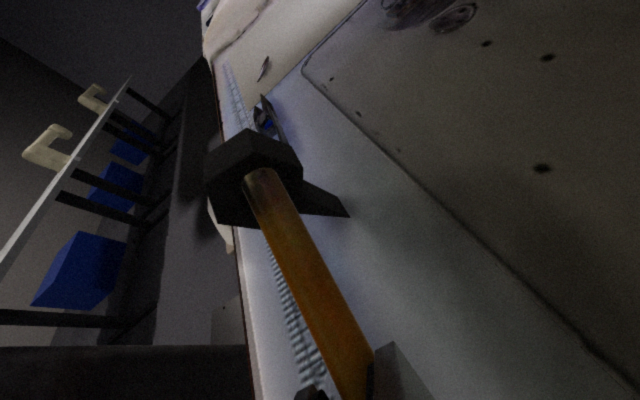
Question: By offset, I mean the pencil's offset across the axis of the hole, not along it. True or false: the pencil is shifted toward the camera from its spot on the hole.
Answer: True
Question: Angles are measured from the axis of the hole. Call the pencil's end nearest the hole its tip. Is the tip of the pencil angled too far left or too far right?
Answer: Too far left
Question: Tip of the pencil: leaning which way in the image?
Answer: Left
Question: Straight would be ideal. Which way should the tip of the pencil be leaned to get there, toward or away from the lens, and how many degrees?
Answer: Away from the lens, 17°
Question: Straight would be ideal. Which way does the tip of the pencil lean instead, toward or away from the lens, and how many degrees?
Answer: Toward the lens, 17°
